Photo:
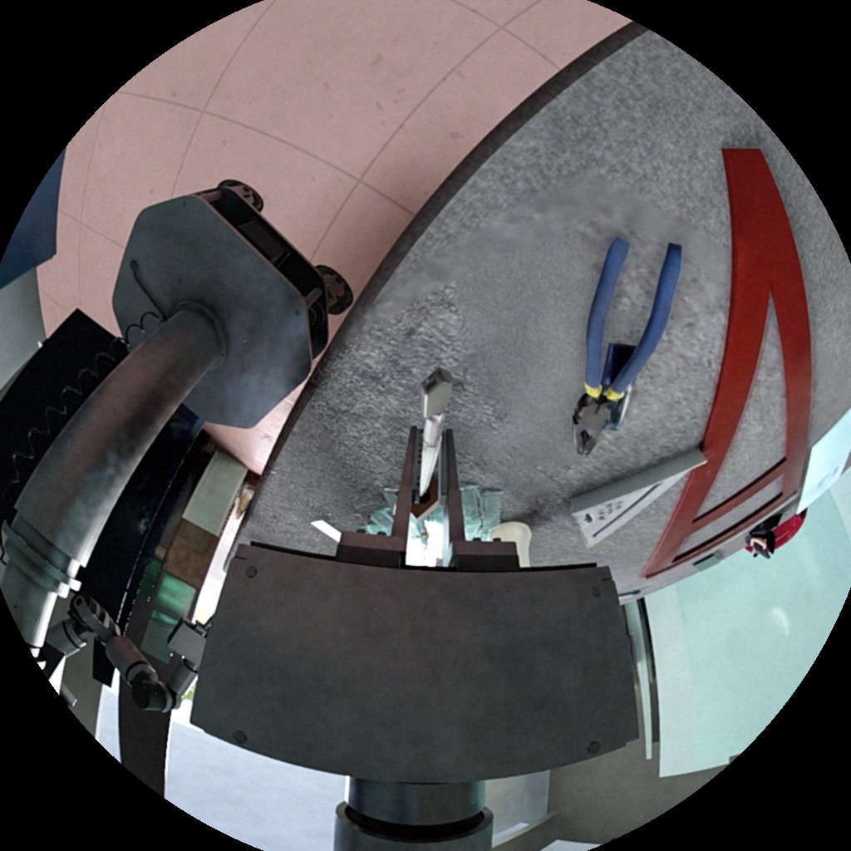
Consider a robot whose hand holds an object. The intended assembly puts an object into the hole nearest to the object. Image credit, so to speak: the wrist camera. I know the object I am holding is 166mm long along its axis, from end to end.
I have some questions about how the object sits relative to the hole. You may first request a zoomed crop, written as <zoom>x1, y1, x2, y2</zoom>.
<zoom>380, 440, 480, 540</zoom>
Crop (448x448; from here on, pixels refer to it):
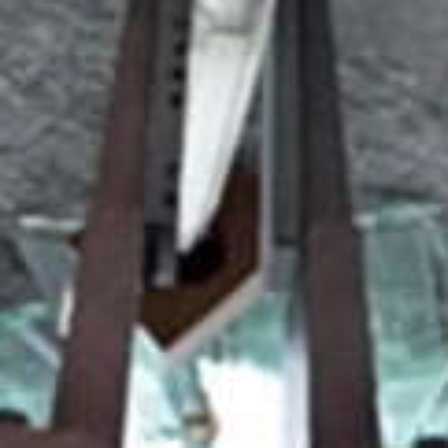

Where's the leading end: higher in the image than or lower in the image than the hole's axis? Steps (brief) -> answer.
Leading end at x=180, y=234, hole at x=187, y=246
Gap along the axis ≈ 1.4 mm
Pushed straight in, it lands at x=180, y=236
Its miss has a component of 10.4 px toward the top of the picture
Scale that way ≈ 5.05 px/mm
Offset = 10.4 / 5.05 = 2.1 mm
=> Higher

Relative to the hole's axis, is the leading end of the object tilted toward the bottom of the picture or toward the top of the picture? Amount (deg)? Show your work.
Leading end at x=180, y=234
50 mm back along its center line: x=197, y=151
If it were straight, that would be at x=167, y=185
The difference has a component of 33.9 px toward the top of the picture
At about 6.11 px/mm, that's 33.9 / 6.11 = 5.5 mm
Its tail end leans asin(5.5 / 50) = 6° that way, so its leading end points toward the bottom of the picture
=> 6° down

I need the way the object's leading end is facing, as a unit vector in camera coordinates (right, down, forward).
[-0.07, 0.46, 0.88]

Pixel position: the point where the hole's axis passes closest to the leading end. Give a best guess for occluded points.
x=187, y=245
